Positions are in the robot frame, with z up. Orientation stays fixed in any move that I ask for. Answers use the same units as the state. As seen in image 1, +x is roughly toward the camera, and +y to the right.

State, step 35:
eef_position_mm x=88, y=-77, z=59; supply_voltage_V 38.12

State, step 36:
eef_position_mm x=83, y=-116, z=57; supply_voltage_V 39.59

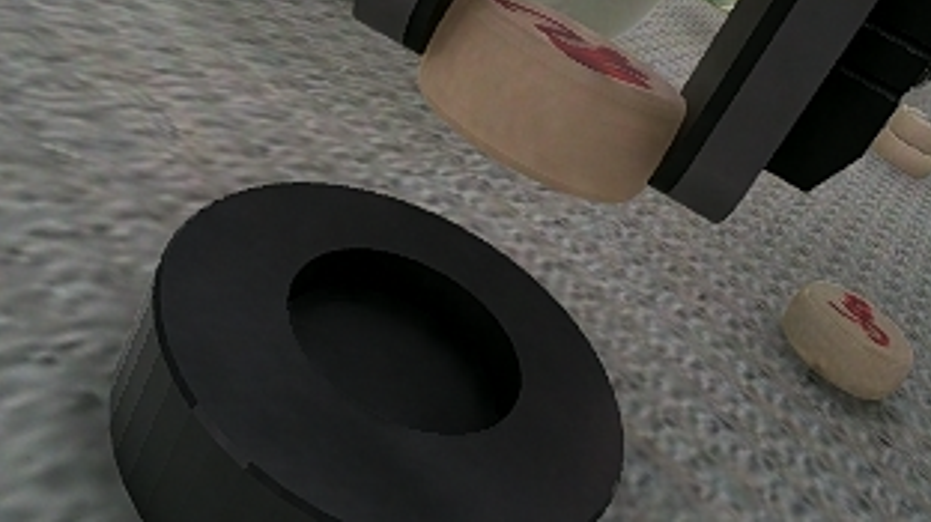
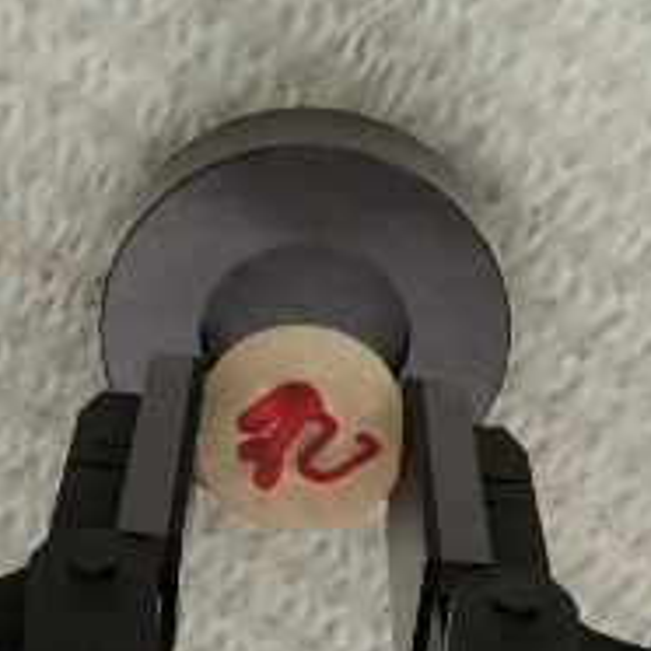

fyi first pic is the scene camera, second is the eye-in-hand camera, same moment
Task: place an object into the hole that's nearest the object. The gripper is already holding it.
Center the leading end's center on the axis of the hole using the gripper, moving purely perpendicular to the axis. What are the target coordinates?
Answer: x=76, y=-116, z=57

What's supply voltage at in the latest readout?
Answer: 39.59 V
